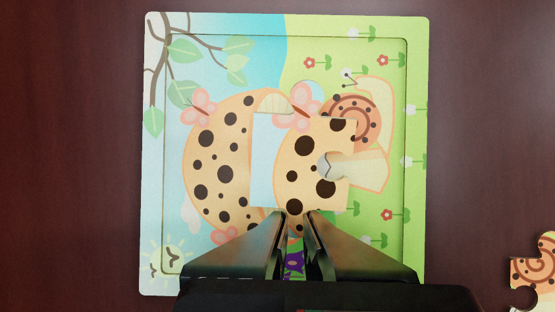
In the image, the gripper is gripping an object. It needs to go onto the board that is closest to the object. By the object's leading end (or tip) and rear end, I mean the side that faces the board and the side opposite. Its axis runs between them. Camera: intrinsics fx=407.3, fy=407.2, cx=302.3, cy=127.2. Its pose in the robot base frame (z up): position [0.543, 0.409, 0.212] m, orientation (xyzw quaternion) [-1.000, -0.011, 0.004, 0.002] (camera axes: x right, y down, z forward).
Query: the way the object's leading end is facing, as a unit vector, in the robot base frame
[-0.04, 0.31, -0.95]
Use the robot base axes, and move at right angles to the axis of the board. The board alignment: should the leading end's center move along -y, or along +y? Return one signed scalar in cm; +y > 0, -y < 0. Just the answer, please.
0.0
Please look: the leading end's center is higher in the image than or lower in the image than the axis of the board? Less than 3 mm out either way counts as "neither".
neither
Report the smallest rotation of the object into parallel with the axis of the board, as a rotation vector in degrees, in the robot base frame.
[-18, -2, 0]
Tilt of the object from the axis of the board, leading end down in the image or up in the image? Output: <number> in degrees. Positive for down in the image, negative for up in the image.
-18
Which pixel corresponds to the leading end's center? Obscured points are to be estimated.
[301, 162]
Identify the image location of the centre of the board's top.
[284, 155]
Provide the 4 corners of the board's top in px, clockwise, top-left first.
[166, 33], [407, 38], [402, 279], [161, 273]
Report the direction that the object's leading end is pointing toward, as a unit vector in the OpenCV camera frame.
[-0.03, -0.31, 0.95]
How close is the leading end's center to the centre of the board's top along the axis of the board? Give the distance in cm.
Unclear when looking along the axis: probably 3.8 to 6 cm. A look from the side would settle it.
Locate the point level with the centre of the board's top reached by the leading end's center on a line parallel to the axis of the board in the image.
[302, 155]
